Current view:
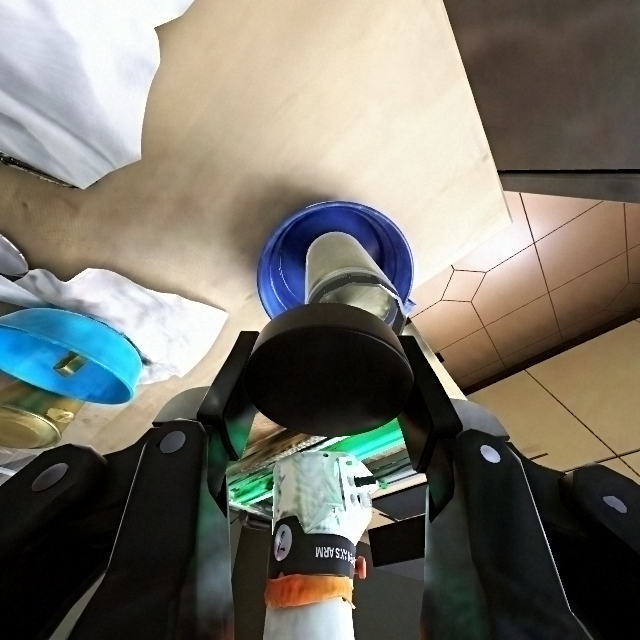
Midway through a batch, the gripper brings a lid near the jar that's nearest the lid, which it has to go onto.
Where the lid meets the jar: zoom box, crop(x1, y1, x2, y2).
crop(140, 240, 450, 550)
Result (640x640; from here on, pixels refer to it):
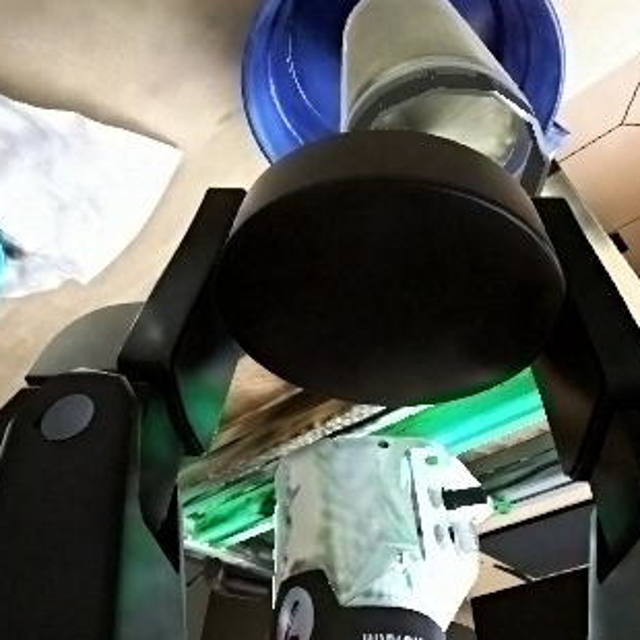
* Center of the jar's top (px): [447, 180]
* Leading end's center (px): [387, 256]
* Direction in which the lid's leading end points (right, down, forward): [0.02, -0.55, 0.84]
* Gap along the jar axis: 26.3 mm
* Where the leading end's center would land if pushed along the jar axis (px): [380, 171]
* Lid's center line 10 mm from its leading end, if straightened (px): [391, 302]
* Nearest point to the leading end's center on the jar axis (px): [471, 266]
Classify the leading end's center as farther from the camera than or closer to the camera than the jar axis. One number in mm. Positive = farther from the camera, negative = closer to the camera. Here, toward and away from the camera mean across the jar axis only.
-5.9
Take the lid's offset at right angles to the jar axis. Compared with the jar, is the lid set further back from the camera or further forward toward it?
Further forward
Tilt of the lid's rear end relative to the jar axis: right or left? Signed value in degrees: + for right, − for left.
-2.9
